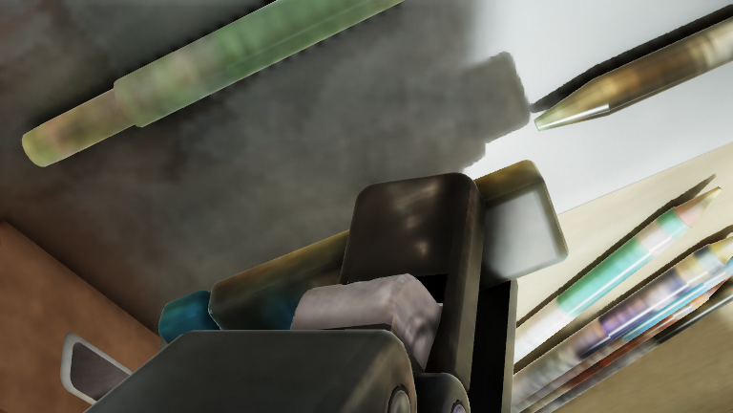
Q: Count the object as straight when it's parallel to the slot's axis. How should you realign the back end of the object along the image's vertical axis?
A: Tilt it up
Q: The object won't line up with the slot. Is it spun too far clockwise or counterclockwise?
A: It's spun 16° too far clockwise.
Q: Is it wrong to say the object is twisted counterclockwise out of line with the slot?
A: Yes
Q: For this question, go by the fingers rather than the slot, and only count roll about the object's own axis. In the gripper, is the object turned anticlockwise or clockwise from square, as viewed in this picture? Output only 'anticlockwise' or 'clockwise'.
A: clockwise
